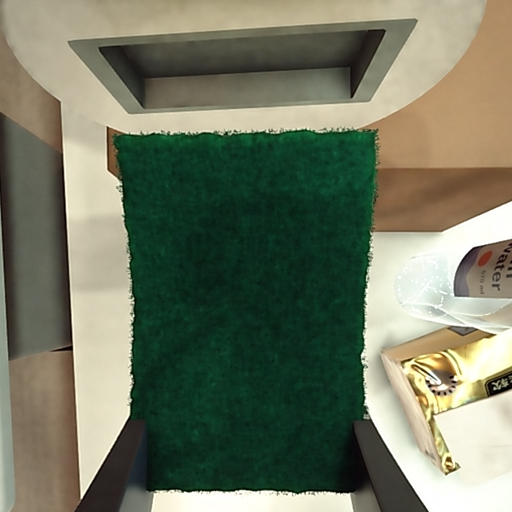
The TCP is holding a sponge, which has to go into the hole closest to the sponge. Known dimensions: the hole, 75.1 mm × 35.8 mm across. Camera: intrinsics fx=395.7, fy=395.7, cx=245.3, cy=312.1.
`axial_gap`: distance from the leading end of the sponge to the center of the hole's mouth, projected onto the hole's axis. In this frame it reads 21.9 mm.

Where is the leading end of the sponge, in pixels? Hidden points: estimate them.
[245, 143]
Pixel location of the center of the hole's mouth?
[243, 75]
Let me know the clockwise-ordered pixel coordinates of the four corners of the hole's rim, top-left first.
[97, 46], [386, 28], [355, 98], [140, 109]
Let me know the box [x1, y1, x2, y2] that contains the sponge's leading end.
[108, 123, 380, 157]
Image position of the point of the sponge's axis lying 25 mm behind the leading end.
[246, 230]
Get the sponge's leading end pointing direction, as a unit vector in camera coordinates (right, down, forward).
[-0.01, -0.99, -0.14]
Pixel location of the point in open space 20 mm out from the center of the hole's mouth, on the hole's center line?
[244, 143]
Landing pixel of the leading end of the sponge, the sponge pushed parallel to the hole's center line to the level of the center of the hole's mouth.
[243, 65]
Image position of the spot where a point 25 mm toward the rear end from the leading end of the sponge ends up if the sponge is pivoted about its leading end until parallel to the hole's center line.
[247, 229]
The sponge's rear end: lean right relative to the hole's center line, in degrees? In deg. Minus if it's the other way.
-1
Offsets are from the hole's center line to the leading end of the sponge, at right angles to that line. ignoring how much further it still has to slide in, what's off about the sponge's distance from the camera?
it's too close
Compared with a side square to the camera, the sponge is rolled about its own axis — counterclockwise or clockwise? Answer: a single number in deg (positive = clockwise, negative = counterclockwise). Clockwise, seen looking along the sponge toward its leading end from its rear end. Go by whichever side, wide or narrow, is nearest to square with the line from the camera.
-2
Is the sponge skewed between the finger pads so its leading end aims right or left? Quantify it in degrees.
0°
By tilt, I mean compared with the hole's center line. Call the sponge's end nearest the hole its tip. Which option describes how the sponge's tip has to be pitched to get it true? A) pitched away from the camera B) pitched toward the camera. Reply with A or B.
A
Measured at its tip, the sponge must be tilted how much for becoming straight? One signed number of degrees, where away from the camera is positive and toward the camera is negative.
+6°
